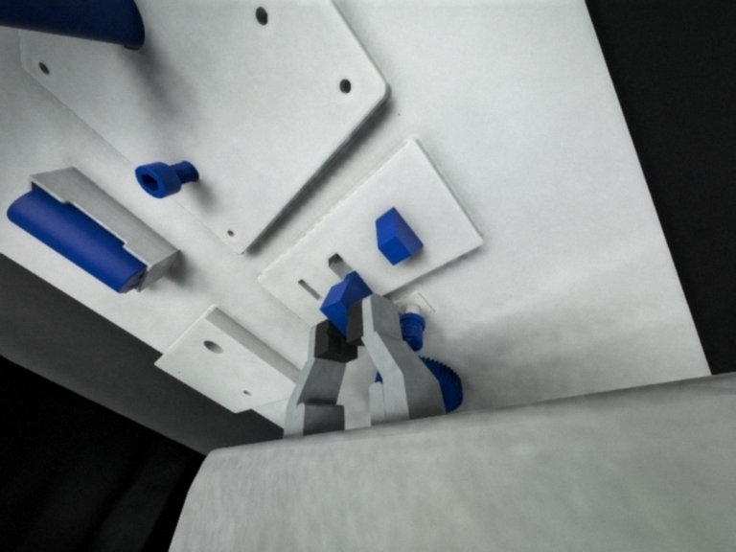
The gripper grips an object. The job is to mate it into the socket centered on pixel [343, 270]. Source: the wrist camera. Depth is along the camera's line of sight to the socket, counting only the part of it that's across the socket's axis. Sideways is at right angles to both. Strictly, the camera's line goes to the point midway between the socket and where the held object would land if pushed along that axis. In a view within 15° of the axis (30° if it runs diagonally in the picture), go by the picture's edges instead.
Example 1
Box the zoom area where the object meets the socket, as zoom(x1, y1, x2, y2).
zoom(300, 230, 430, 360)
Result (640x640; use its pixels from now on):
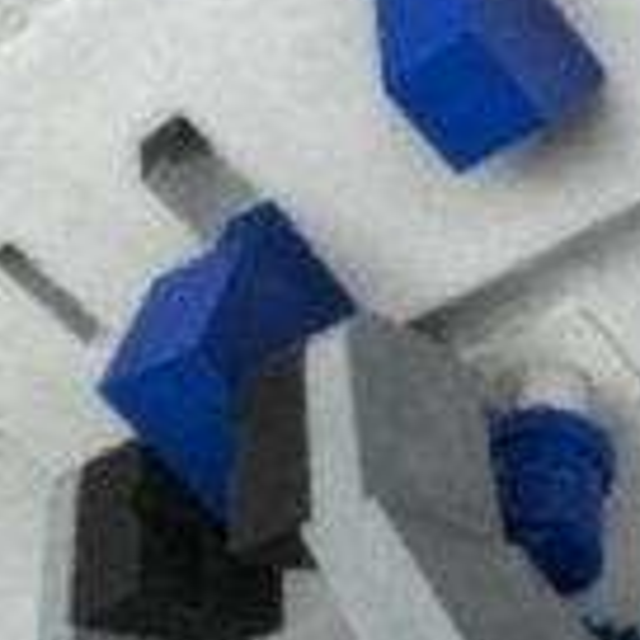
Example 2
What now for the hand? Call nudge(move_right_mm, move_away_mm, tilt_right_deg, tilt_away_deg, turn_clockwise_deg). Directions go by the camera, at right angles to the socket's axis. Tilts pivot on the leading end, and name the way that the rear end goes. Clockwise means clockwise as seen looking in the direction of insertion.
nudge(-10.3, -3.8, -1, 1, 0)
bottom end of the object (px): [288, 268]
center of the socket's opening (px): [214, 199]
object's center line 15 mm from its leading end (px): [251, 363]
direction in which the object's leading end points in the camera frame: [0.21, -0.59, 0.78]
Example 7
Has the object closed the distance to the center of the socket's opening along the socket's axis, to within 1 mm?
yes
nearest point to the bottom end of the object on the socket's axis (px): [212, 202]
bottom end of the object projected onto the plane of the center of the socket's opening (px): [289, 266]
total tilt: 1 deg
